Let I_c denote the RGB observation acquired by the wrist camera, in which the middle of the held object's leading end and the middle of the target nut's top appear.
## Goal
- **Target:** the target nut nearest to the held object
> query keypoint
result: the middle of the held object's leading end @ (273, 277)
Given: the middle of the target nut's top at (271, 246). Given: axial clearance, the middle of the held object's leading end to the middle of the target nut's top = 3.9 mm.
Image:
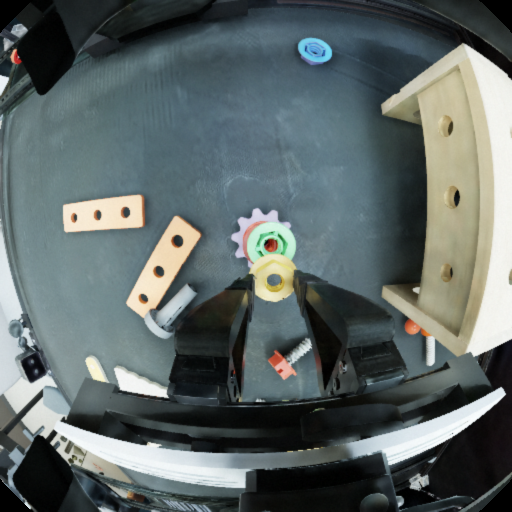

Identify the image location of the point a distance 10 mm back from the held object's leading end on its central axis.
(274, 281)
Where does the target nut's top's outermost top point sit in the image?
(271, 221)
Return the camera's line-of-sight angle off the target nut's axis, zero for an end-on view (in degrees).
10°
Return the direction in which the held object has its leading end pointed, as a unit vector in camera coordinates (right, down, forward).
[0.01, -0.19, 0.98]
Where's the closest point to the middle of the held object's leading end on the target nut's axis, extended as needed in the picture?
(272, 247)
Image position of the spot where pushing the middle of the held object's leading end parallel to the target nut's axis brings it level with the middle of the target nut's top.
(273, 276)
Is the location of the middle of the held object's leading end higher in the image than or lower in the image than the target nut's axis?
lower
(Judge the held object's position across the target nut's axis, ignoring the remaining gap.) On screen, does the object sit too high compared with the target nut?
No
